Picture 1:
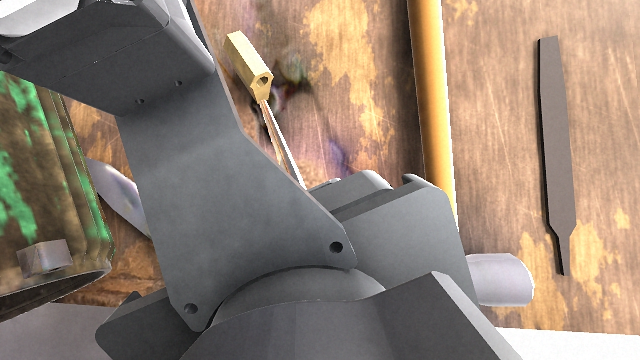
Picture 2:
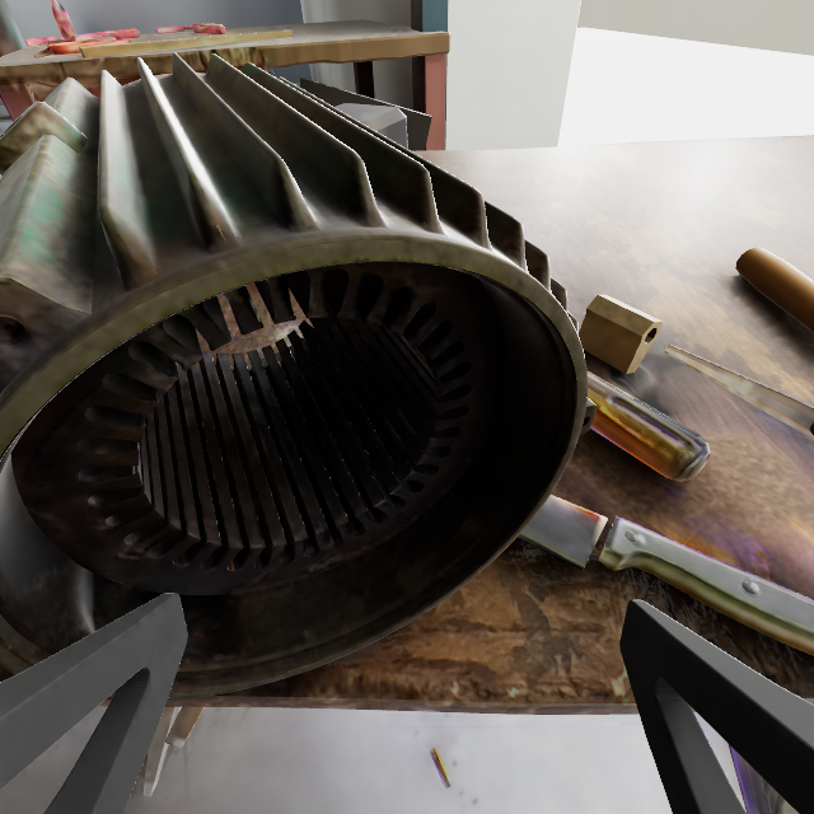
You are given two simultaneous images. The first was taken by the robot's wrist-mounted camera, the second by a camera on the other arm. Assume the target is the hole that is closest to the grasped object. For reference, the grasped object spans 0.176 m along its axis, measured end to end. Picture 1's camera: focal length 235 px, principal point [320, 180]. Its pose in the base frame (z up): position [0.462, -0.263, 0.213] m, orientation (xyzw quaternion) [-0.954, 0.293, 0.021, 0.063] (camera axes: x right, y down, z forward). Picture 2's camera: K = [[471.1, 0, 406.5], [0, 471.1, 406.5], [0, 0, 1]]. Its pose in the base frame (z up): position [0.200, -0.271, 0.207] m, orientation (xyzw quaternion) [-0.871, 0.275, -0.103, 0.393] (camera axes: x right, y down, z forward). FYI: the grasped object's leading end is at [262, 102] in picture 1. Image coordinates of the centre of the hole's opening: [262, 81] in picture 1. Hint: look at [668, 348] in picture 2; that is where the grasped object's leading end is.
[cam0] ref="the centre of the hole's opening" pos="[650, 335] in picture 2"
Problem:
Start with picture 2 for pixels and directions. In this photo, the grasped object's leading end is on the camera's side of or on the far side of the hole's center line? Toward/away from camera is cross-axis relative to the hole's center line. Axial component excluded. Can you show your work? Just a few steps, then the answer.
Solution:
Picture 2: leading end at [668, 348], hole at [650, 335]
Picture 1: leading end at [262, 102], hole at [262, 81]
Let g be the gap along the axis, d the offset away from picture 2's camera, and s the offset downward in picture 2
s ≈ 2.2 mm
In picture 2 it looks 12.4 mm out along the axis: 0.93 g + 0.37 d = 12.4
In picture 1 it looks -8.7 mm across the axis (right is positive): 0.82 d - 0.57 s = -8.7
Solving: g = 16.9 mm, d = -9.1 mm
So: Camera's side
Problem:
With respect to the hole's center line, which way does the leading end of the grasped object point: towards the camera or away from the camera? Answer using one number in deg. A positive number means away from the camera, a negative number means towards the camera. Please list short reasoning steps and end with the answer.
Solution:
If it were straight, the grasped object would be seen about 71° from end-on
It's seen about 57° from end-on
Its rear end leans 71 - 57 = 14° towards the camera, so its leading end points away from the camera
So: 14
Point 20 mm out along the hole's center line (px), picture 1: [274, 100]
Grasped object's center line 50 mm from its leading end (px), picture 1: [283, 155]
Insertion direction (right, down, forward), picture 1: [-0.56, -0.82, 0.13]
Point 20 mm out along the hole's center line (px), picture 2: [679, 350]
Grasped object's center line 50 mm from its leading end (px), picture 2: [745, 387]
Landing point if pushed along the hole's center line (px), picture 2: [643, 336]
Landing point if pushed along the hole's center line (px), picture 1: [251, 85]
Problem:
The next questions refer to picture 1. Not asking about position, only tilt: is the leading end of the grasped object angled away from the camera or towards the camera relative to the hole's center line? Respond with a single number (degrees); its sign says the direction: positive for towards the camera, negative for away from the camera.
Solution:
-8
